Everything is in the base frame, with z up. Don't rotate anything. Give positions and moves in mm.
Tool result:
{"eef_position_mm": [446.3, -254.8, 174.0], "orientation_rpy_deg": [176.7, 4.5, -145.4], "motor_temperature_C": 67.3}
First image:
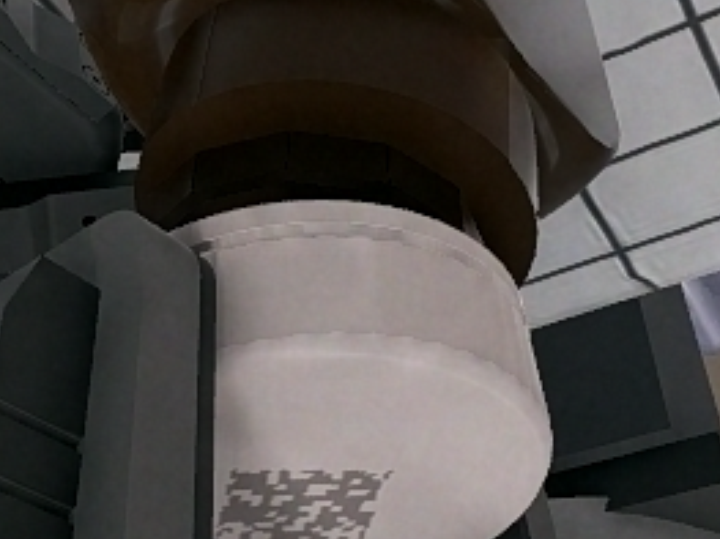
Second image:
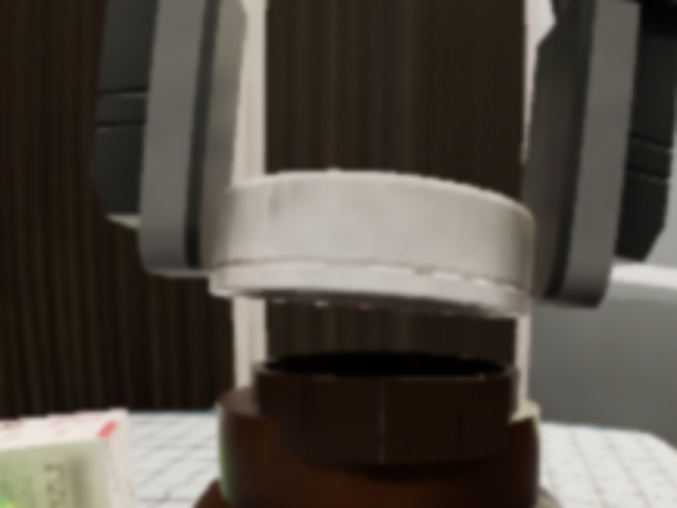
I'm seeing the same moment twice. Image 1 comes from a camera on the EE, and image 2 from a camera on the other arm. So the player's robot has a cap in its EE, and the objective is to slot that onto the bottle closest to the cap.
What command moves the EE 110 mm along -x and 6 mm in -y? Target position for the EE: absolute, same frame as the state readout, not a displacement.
[336.3, -260.8, 174.0]
